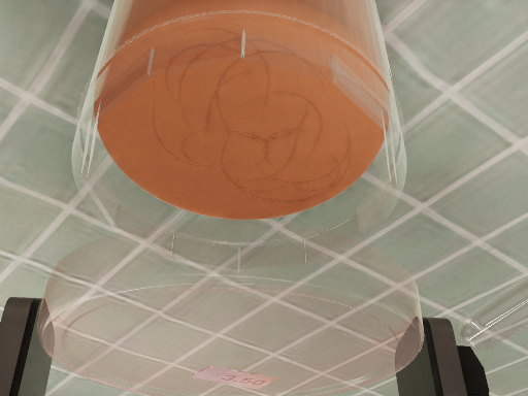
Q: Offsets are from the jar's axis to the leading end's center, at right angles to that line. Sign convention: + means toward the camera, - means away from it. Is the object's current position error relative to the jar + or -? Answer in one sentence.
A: The error is -.
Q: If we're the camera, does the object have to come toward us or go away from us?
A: toward us
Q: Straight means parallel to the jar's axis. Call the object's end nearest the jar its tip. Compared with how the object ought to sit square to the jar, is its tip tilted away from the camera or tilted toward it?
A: Toward it
